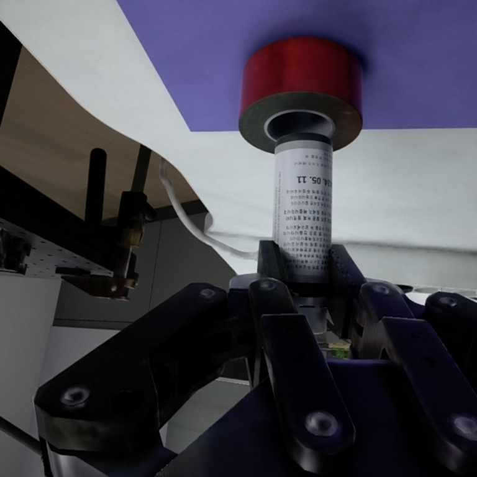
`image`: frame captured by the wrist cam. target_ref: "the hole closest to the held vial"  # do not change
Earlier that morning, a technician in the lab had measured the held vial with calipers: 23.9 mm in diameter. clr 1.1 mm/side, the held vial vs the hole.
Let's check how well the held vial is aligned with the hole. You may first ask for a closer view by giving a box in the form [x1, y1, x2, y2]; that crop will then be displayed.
[140, 60, 410, 330]
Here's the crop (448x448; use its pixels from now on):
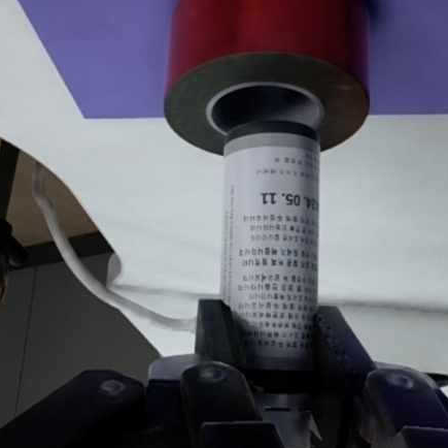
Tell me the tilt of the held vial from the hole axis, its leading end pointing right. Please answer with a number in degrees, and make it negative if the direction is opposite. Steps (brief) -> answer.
Leading end at [271, 134]
50 mm back along its center line: [267, 332]
If it were straight, that would be at [262, 327]
The difference has a component of 5.7 px right
At about 4.23 px/mm, that's 5.7 / 4.23 = 1.3 mm
Its tail end leans asin(1.3 / 50) = 1° that way, so its leading end points left
So: -1
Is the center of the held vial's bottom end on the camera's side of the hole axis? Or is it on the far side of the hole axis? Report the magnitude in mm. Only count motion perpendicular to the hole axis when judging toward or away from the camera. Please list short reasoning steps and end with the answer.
Leading end at [271, 134], hole at [264, 115]
Gap along the axis ≈ 5.5 mm
Pushed straight in, it lands at [272, 115]
Its miss has a component of 0.2 px towards the camera
Scale that way ≈ 2.06 px/mm
Offset = 0.2 / 2.06 = 0.1 mm
So: Camera's side, 0.1 mm
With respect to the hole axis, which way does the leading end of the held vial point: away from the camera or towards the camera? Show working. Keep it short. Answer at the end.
If it were straight, the held vial would be seen about 61° from end-on
It's seen about 70° from end-on
Its tail end leans 70 - 61 = 9° away from the camera, so its leading end points towards the camera
So: Towards
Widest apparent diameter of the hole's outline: 106 px
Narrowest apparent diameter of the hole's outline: 55 px
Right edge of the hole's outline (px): [318, 116]
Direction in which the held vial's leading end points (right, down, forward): [0.04, -0.99, 0.11]
